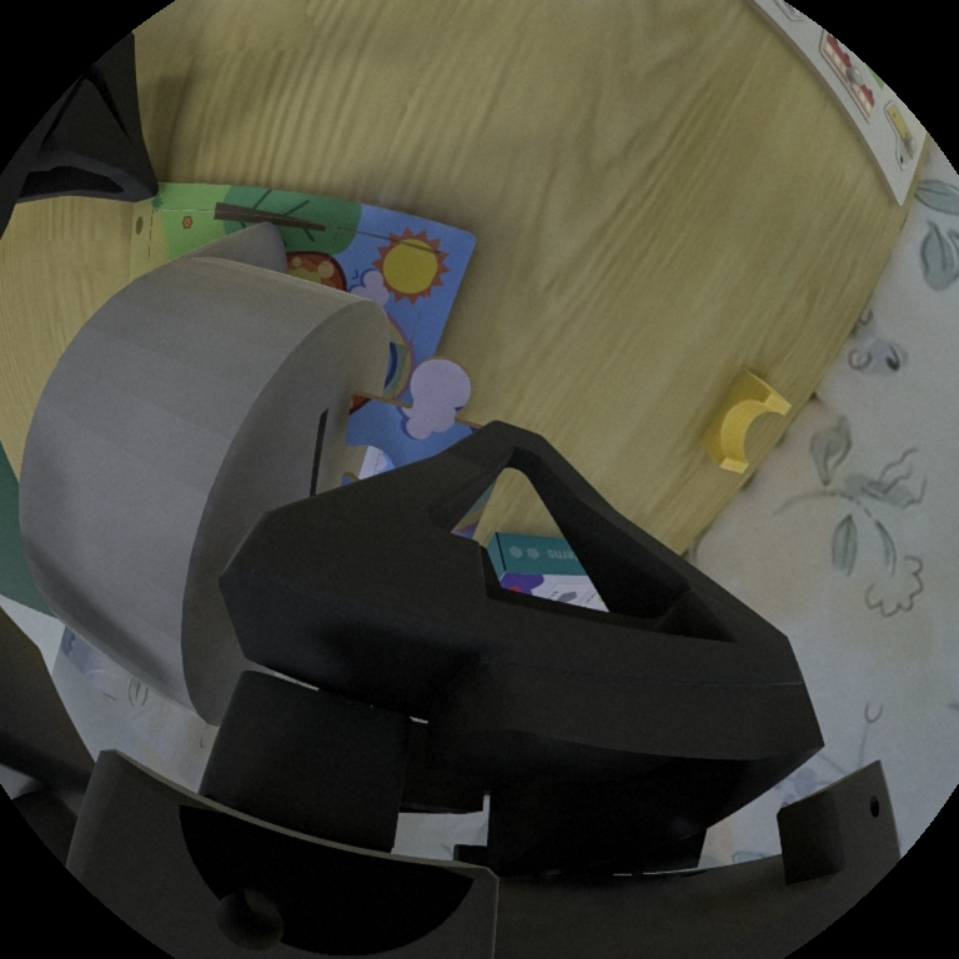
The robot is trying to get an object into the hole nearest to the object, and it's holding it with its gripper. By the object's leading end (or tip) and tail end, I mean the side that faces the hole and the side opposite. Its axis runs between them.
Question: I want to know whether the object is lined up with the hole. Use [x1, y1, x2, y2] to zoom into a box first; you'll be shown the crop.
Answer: [110, 190, 650, 730]
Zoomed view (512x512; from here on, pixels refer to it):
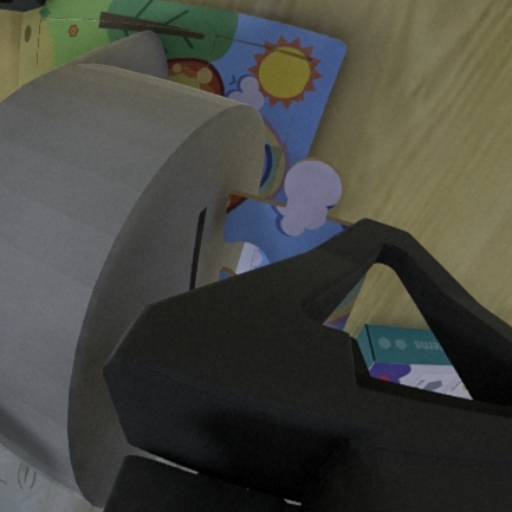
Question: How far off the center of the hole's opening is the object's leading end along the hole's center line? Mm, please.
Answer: 3.4 mm
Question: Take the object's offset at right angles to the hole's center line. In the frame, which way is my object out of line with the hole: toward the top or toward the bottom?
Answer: top
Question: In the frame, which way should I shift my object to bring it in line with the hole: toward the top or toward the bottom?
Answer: bottom
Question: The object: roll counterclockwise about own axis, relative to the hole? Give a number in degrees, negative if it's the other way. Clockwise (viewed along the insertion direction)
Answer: -0.3
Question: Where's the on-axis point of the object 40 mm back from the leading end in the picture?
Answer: (351, 290)
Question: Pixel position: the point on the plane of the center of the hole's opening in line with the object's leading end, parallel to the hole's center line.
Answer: (211, 250)
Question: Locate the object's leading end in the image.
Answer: (222, 254)
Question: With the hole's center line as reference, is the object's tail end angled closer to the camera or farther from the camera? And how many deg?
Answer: closer, 1.1°
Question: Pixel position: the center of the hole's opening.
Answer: (189, 313)
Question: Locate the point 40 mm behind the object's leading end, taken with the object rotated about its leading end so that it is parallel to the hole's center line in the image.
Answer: (347, 302)
